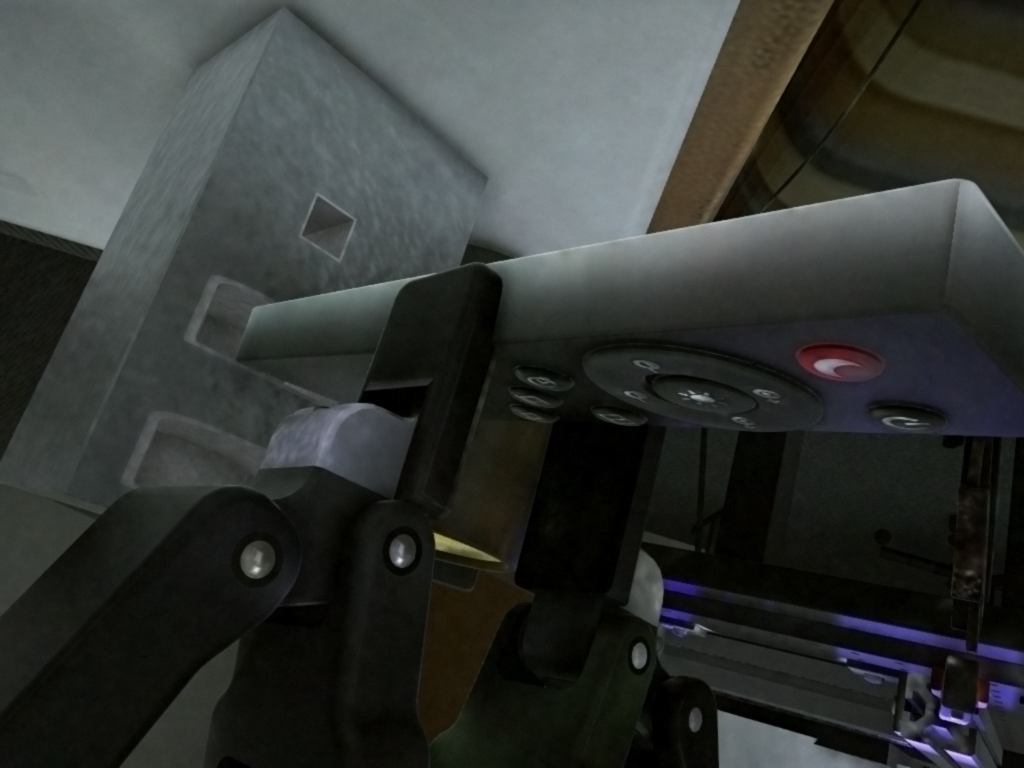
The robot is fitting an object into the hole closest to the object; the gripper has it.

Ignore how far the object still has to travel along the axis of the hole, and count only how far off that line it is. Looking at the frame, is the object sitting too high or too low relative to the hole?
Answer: Too low

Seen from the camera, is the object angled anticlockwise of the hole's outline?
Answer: Yes

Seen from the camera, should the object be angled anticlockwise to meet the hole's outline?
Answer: No

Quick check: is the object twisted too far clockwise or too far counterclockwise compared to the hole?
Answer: counterclockwise

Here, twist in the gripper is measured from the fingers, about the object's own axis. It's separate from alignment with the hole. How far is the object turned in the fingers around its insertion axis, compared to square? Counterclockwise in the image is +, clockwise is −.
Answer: 6°

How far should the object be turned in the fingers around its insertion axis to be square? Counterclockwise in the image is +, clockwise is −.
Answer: -6°

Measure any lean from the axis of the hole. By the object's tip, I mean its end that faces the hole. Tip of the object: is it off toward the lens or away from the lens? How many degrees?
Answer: Away from the lens, 3°

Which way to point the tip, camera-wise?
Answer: Toward the camera.

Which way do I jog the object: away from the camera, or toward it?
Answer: toward
